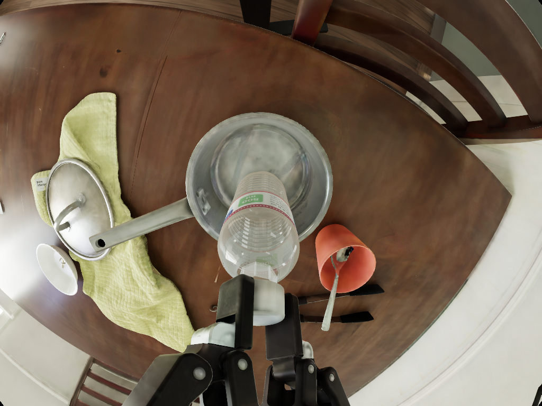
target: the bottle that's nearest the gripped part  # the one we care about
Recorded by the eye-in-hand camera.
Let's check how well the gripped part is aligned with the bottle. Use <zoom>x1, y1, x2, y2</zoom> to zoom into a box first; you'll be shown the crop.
<zoom>220, 230, 320, 330</zoom>
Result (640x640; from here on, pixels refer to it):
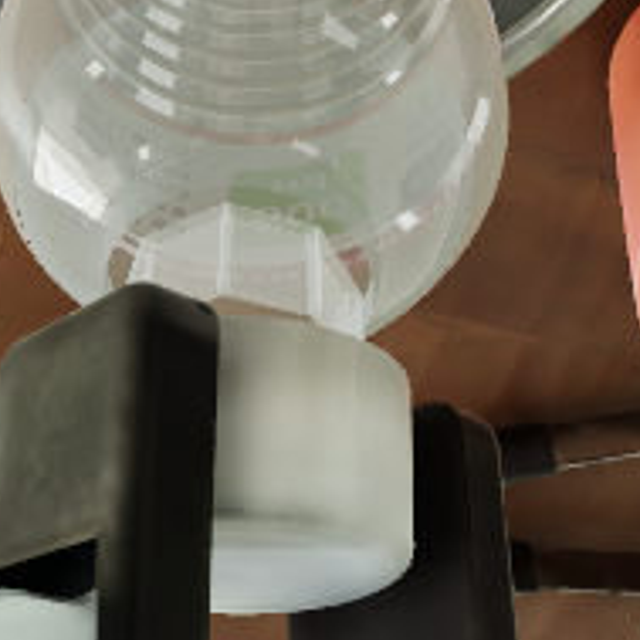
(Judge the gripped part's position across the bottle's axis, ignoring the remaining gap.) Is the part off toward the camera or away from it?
toward
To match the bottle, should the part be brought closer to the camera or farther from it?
Farther
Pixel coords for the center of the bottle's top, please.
(235, 383)
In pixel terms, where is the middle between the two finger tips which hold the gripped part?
(249, 380)
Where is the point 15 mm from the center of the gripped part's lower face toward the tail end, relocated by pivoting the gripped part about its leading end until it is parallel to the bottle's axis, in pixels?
(232, 514)
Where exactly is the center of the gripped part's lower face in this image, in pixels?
(236, 390)
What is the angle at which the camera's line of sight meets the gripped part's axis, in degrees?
65.6°
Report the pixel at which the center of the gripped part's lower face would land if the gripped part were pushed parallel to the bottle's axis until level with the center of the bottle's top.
(239, 323)
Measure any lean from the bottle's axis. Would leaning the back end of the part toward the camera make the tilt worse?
No
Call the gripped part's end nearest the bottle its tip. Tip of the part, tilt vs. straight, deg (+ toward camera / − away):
23.3°
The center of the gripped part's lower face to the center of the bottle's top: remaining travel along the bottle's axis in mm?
9 mm
